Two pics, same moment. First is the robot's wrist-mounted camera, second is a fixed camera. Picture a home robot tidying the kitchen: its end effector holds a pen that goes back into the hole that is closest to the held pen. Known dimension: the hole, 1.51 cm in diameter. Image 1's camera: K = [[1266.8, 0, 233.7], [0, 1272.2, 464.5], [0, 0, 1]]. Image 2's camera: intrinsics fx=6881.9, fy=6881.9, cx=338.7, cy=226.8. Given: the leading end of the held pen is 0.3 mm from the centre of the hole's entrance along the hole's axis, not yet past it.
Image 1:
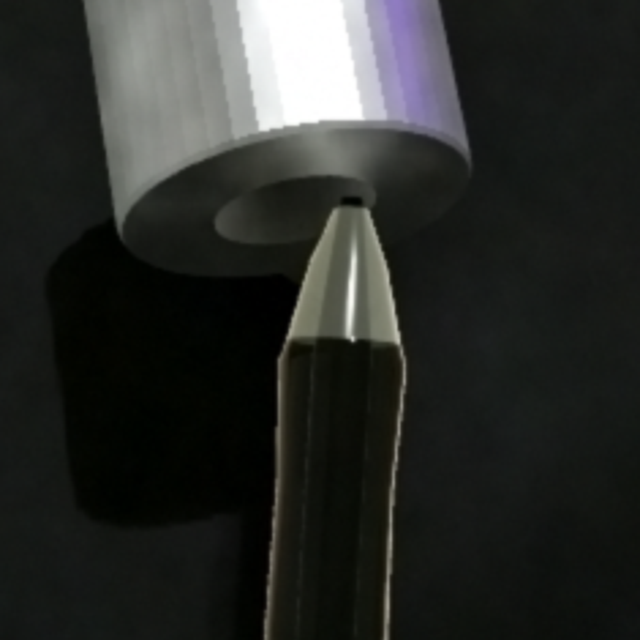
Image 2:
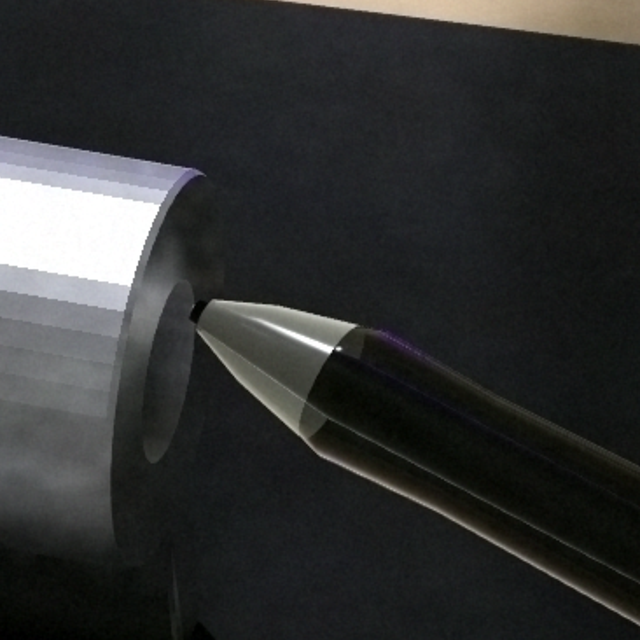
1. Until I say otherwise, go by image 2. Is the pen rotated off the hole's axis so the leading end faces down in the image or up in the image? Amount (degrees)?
Up, 17°
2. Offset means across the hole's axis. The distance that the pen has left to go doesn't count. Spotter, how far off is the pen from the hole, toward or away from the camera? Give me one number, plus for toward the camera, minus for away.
-2.5 mm
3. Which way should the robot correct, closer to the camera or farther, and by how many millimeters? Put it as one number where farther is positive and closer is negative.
-2.5 mm
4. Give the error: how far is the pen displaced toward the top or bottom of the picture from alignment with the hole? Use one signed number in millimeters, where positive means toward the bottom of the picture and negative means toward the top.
-5.3 mm
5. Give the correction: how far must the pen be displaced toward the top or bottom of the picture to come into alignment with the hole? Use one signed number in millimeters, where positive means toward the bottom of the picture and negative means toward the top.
+5.3 mm
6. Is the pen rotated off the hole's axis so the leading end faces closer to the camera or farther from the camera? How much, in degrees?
Farther, 4°
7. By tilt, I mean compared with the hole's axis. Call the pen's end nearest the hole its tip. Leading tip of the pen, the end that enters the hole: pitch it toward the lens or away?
Toward the lens
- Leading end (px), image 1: [352, 193]
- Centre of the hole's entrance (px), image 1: [295, 211]
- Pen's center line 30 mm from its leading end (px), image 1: [332, 524]
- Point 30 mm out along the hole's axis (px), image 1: [351, 529]
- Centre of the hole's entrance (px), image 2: [168, 371]
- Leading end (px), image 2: [190, 308]
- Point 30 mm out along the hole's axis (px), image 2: [526, 434]
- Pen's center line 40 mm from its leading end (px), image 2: [614, 531]
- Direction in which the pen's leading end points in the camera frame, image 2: [-0.86, -0.44, 0.26]
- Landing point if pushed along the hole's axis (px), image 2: [187, 308]
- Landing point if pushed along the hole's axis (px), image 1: [351, 190]
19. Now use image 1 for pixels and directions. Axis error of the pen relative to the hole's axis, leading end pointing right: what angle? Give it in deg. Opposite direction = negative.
14
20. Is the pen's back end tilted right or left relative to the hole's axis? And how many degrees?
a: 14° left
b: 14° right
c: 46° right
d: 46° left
a
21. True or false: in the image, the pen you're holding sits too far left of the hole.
False
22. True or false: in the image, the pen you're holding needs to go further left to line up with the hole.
True
